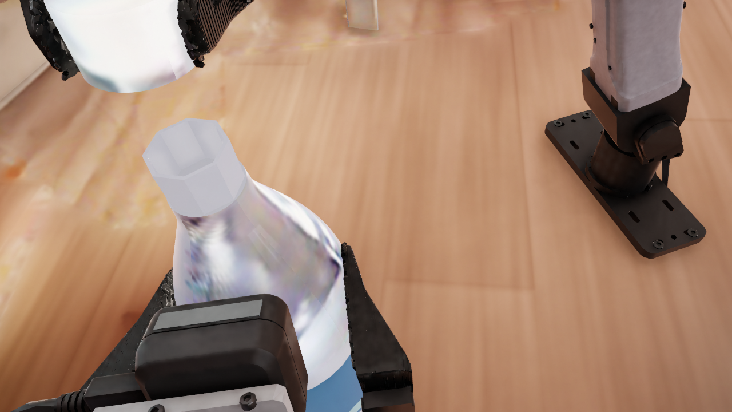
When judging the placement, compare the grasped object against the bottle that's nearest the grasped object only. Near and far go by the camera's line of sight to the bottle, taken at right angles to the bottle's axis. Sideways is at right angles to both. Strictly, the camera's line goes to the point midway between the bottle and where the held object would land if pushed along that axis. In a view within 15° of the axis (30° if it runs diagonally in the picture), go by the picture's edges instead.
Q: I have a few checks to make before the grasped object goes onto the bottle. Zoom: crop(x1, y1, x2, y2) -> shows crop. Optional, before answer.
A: crop(30, 0, 320, 290)
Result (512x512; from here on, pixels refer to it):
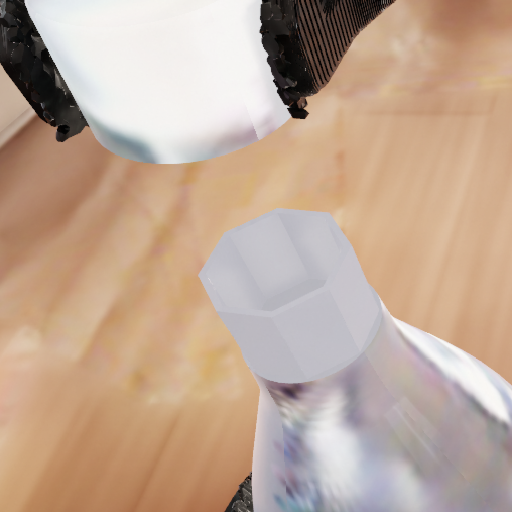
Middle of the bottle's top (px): (276, 259)
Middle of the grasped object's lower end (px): (201, 103)
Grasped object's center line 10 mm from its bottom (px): (179, 48)
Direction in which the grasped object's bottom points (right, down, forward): [0.02, 0.64, 0.77]
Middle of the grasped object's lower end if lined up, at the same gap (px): (200, 115)

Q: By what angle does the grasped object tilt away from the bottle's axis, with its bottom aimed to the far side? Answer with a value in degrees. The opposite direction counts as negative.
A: 0

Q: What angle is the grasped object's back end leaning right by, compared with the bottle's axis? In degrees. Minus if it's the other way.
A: 5

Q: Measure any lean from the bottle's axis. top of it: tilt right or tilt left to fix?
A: left

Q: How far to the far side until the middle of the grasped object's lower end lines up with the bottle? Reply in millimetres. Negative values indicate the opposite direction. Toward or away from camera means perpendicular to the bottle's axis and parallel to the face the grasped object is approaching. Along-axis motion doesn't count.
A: -3.1

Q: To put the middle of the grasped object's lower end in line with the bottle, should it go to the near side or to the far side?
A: Near side
